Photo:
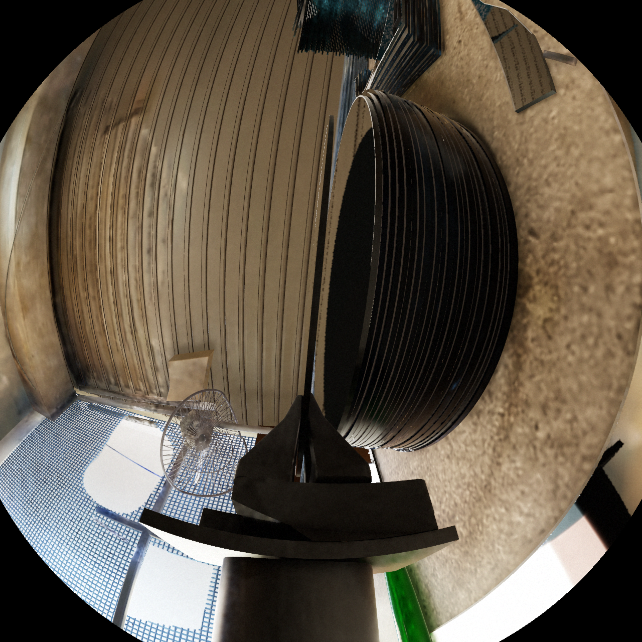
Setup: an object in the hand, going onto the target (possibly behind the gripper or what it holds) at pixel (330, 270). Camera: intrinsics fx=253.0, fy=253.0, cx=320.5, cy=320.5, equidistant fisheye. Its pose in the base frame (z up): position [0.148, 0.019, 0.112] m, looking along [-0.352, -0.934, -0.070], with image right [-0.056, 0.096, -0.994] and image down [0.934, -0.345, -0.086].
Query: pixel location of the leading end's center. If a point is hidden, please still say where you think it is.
(311, 295)
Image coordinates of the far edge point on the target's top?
(320, 274)
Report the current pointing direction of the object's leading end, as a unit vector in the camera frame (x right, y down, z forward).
[0.99, 0.09, 0.06]
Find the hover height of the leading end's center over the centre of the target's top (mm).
15
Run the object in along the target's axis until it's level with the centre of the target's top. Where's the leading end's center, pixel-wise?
(327, 297)
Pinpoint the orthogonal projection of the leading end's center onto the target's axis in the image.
(314, 268)
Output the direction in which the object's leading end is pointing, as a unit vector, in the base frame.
[0.00, 0.01, -1.00]
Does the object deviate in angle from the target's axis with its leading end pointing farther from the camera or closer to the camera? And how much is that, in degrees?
0°
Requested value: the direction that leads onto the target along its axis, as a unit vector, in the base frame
[0.00, 0.00, -1.00]
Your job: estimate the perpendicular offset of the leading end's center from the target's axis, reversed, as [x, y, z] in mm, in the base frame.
[-23.8, 9.5, 0.0]
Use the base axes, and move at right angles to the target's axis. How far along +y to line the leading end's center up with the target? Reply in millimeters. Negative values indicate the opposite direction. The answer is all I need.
9
